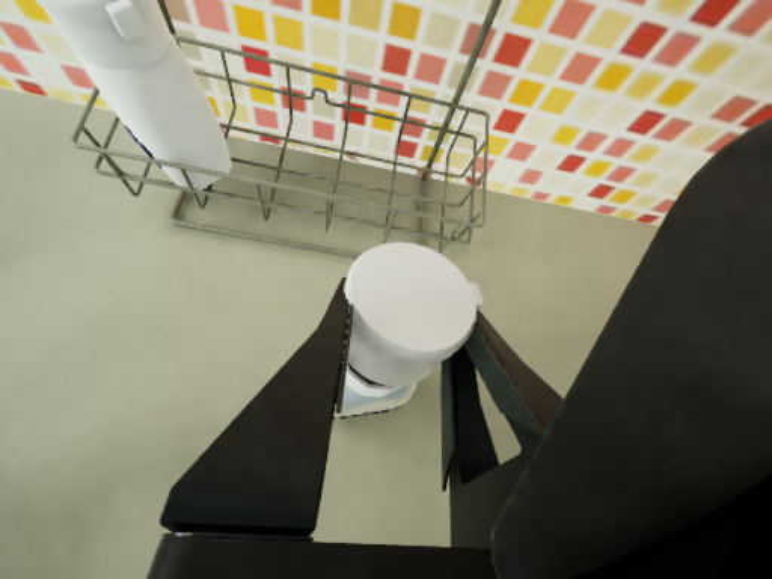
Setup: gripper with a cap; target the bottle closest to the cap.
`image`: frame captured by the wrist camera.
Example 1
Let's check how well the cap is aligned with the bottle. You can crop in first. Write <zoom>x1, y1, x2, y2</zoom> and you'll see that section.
<zoom>300, 260, 490, 450</zoom>
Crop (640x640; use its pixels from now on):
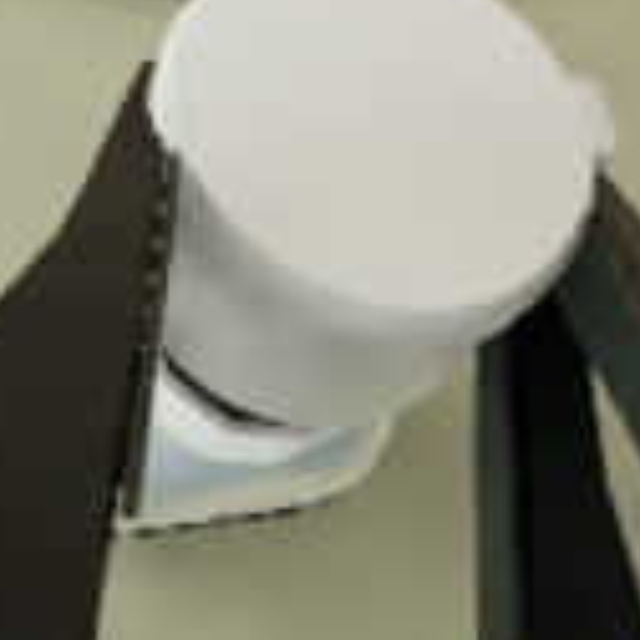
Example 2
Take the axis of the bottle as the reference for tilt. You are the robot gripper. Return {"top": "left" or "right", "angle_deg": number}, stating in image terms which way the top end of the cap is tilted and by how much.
{"top": "right", "angle_deg": 4}
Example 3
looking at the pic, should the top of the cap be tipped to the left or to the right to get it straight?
left
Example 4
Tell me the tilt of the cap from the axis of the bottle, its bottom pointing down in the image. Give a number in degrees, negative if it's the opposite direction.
11
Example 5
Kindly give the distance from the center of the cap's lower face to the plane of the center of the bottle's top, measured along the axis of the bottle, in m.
0.0080
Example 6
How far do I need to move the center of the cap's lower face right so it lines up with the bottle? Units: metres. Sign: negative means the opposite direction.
-0.0016
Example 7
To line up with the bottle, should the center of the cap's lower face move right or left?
Left
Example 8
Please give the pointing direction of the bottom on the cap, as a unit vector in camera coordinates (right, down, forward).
[-0.25, 0.56, 0.79]
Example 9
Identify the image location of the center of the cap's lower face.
(305, 252)
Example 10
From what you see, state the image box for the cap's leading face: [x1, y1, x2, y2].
[125, 103, 474, 430]
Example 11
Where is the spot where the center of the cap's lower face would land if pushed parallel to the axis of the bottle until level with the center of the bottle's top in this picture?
(292, 270)
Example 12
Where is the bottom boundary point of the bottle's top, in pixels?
(279, 441)
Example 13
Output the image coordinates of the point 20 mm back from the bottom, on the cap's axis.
(354, 165)
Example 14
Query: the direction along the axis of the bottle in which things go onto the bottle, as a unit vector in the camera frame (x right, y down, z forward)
[-0.18, 0.39, 0.90]
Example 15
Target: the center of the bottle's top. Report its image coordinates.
(280, 287)
